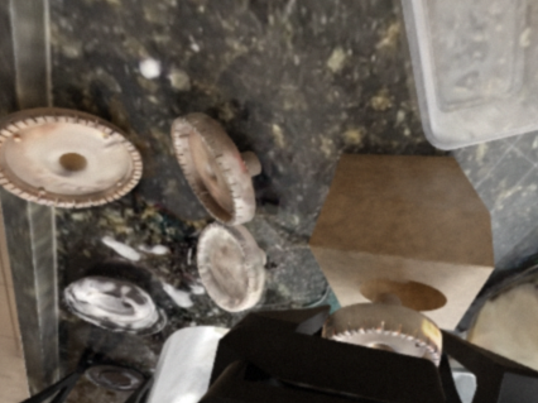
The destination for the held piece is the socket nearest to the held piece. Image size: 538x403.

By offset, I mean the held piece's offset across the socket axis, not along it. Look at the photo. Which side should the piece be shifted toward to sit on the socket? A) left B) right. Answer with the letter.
B
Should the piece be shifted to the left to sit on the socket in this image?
No
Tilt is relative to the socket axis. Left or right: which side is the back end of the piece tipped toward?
Right
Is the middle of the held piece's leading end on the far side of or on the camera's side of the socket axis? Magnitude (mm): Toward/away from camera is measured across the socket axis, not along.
Can't tell exactly from this view: probably between 11.0 mm to the camera's side and 0.0 mm. A closer look or another angle would help.
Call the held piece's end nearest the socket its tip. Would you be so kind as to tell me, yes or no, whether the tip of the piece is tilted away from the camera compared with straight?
Yes
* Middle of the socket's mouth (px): (402, 296)
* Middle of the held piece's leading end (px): (387, 300)
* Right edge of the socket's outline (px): (446, 303)
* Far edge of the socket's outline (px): (399, 310)
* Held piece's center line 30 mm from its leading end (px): (381, 346)
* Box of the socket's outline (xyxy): [359, 278, 447, 311]
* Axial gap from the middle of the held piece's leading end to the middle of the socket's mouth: 5.9 mm
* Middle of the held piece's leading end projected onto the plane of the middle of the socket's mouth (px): (388, 292)
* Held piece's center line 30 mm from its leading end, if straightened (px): (378, 349)
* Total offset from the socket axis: 11.0 mm
